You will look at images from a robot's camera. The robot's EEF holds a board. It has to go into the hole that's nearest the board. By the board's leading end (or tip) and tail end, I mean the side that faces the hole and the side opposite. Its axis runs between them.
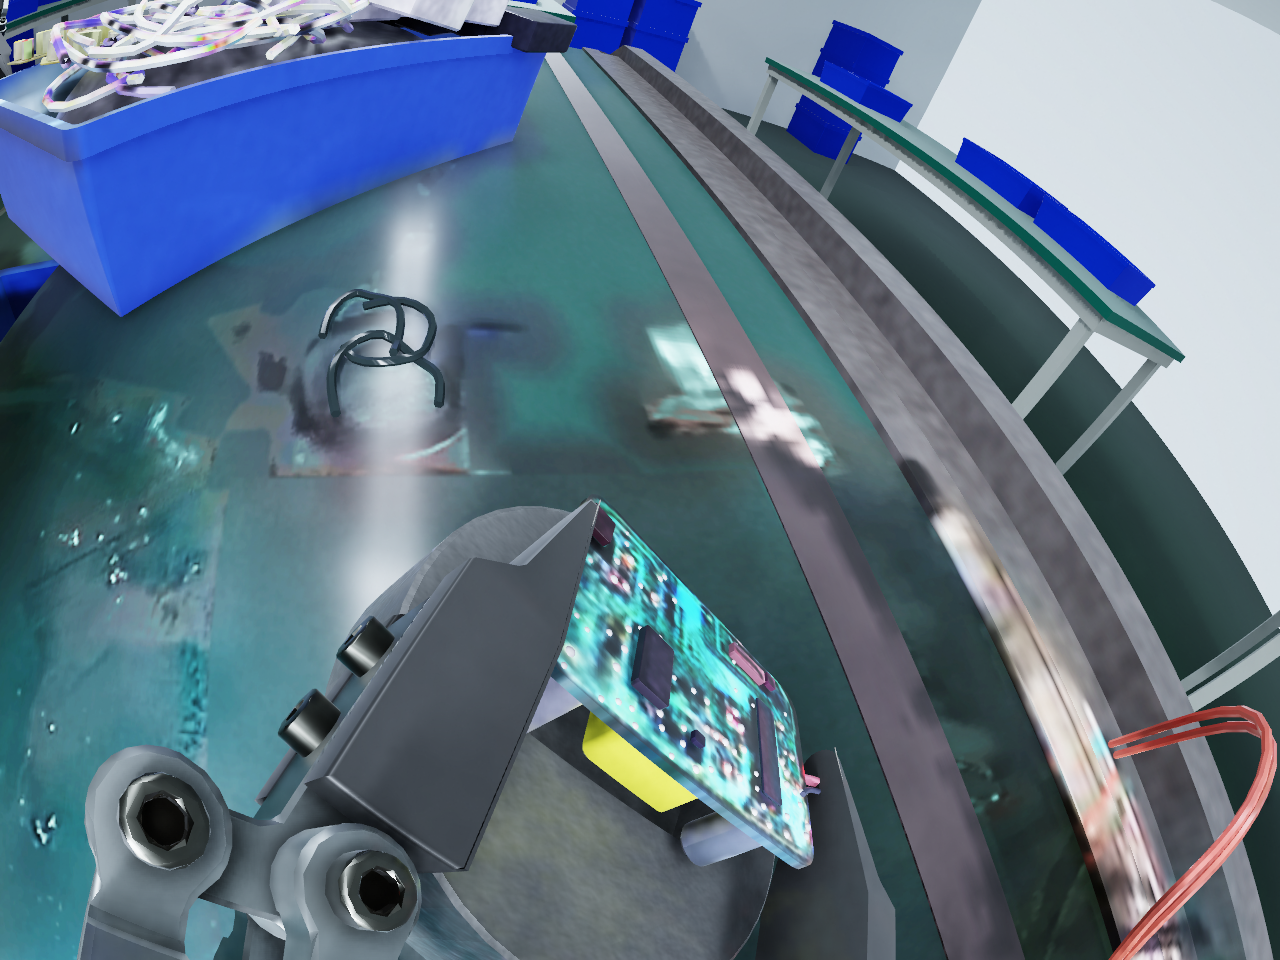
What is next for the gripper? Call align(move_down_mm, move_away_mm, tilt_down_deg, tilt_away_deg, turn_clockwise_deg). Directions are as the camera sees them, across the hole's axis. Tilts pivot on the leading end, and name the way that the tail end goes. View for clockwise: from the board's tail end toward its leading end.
align(0.3, 12.3, 4, -5, 0)
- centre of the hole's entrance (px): x=634, y=736
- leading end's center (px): x=614, y=742
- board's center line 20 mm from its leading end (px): x=708, y=695
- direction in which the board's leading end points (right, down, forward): [-0.76, 0.56, 0.33]
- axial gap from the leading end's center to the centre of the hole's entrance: 5 mm
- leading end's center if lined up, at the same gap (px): x=654, y=729
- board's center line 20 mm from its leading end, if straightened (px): x=706, y=706
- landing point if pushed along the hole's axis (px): x=594, y=749
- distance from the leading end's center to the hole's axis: 12 mm
